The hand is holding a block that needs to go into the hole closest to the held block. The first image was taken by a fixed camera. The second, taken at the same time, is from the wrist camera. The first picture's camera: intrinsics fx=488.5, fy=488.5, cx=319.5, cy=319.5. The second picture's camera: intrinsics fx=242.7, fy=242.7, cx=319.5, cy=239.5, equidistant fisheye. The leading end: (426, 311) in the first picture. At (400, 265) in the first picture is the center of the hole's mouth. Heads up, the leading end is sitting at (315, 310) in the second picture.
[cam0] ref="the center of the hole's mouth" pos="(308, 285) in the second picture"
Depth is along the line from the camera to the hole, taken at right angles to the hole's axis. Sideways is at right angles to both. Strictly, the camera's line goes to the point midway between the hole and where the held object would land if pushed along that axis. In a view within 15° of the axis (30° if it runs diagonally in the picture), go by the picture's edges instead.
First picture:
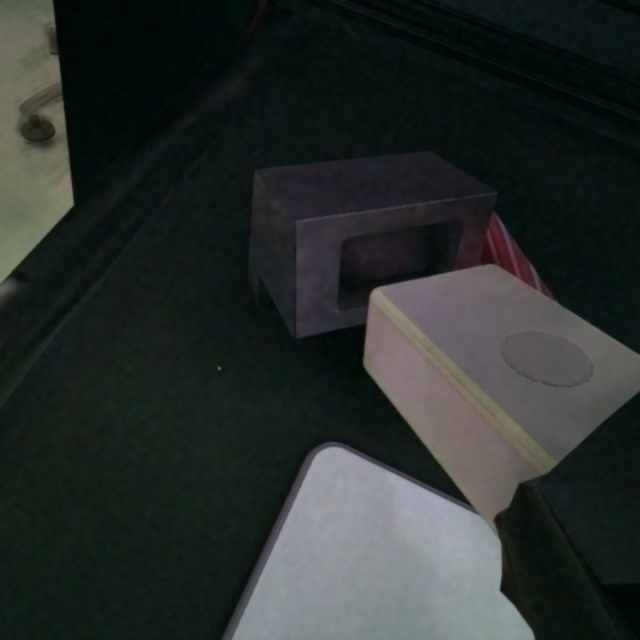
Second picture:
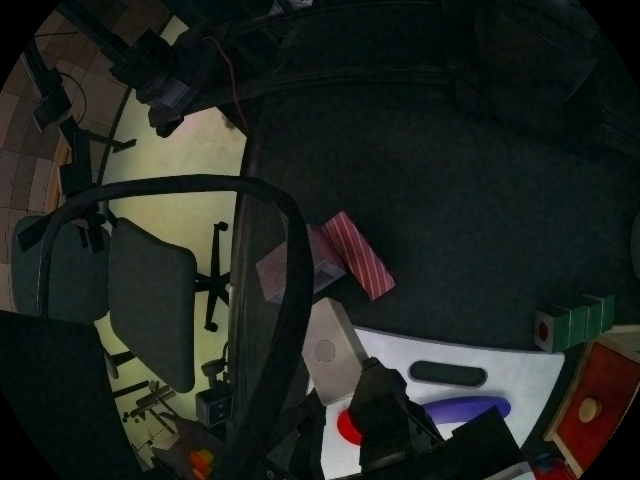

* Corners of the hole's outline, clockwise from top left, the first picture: (341, 238), (465, 218), (449, 288), (336, 312)
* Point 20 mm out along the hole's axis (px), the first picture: (438, 304)
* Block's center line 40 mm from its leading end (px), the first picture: (544, 419)
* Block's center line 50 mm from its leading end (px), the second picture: (340, 369)
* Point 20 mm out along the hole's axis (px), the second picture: (317, 307)
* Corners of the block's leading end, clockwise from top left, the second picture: (289, 318), (326, 295), (340, 301), (305, 322)
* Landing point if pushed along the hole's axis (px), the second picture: (306, 288)
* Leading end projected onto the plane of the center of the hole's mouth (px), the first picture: (388, 271)

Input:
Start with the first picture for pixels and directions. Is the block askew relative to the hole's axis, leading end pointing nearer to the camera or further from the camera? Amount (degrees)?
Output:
Further, 1 degree

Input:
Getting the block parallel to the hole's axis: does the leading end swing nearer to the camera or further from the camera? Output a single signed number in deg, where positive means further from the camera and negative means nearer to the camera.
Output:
-1

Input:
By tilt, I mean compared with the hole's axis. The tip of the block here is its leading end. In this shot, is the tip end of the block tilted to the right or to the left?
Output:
It's tilted to the left.

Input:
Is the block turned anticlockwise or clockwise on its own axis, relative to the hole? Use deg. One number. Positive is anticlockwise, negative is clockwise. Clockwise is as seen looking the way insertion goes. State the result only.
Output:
-1

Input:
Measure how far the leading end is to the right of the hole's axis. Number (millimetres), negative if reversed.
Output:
-3.4

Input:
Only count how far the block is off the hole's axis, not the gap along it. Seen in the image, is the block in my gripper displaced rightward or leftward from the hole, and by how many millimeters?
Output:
Leftward, 3.4 mm
